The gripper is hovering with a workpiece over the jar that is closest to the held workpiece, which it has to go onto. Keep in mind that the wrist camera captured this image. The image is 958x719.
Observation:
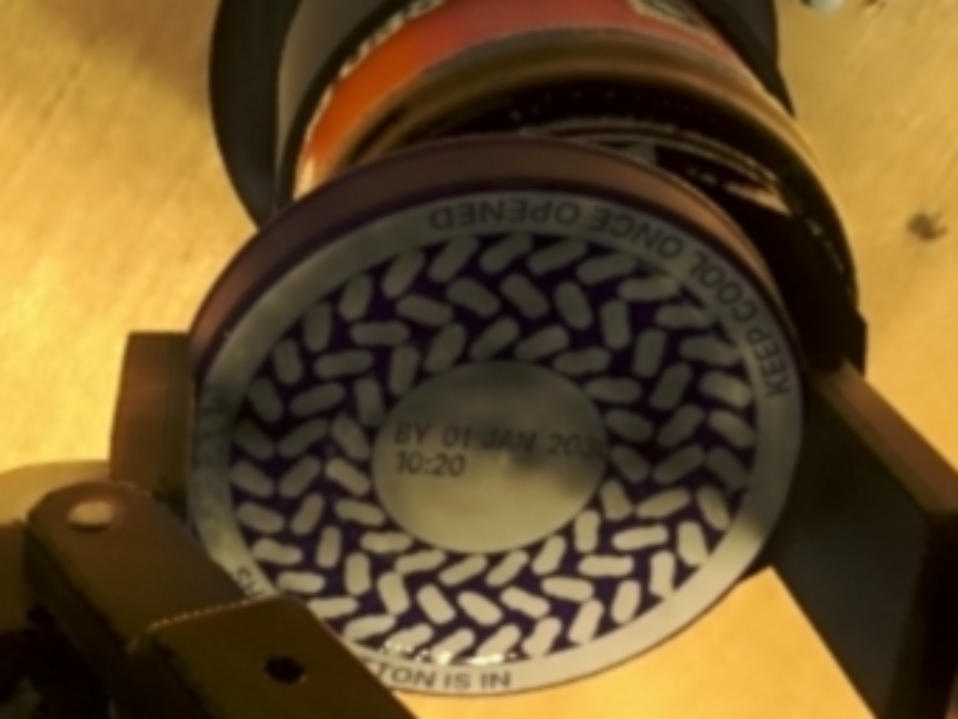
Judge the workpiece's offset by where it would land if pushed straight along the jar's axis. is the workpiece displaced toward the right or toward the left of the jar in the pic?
toward the left
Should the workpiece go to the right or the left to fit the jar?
It should go to the right.
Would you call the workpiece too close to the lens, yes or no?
Yes
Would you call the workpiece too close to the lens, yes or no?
Yes
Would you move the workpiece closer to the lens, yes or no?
No
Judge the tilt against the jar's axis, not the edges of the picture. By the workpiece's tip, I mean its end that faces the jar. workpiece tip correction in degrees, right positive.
2.7
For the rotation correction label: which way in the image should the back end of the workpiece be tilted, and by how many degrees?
Left, 2.7°
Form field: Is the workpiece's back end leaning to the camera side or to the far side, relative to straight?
The back end leans 6.4° to the far side.
